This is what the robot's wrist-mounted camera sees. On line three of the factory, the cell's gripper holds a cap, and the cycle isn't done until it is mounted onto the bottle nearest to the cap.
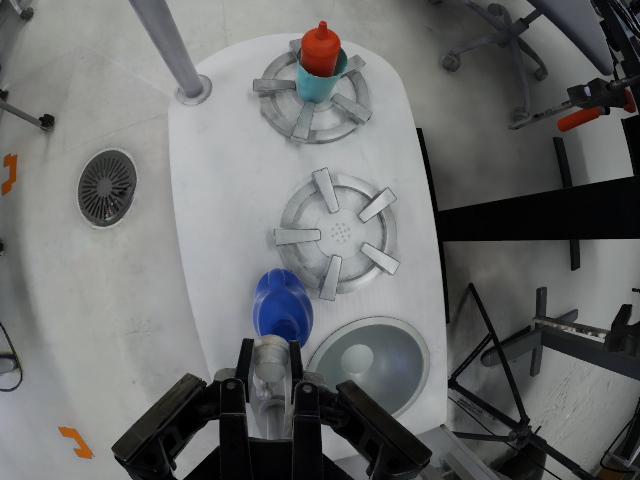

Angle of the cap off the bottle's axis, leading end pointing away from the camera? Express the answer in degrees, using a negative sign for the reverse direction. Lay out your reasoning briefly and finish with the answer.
If it were straight, the cap would be seen about 22° from end-on
It's seen about 39° from end-on
Its back end leans 39 - 22 = 17° farther from the camera, so its leading end points closer to the camera
Answer: -17
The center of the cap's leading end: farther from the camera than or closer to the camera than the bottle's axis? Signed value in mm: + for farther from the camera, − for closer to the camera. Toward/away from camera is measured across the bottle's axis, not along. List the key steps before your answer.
Leading end at x=271, y=348, bottle at x=284, y=334
Gap along the axis ≈ 14.6 mm
Pushed straight on, it lands at x=271, y=341
Its miss has a component of 5.9 px farther from the camera
Scale that way ≈ 1.29 px/mm
Offset = 5.9 / 1.29 = 4.6 mm
Answer: +4.6
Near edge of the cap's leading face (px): x=270, y=333
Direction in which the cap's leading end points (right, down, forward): [-0.11, -0.30, 0.95]
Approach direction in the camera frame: [-0.15, 0.00, 0.99]
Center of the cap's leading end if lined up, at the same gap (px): x=285, y=341
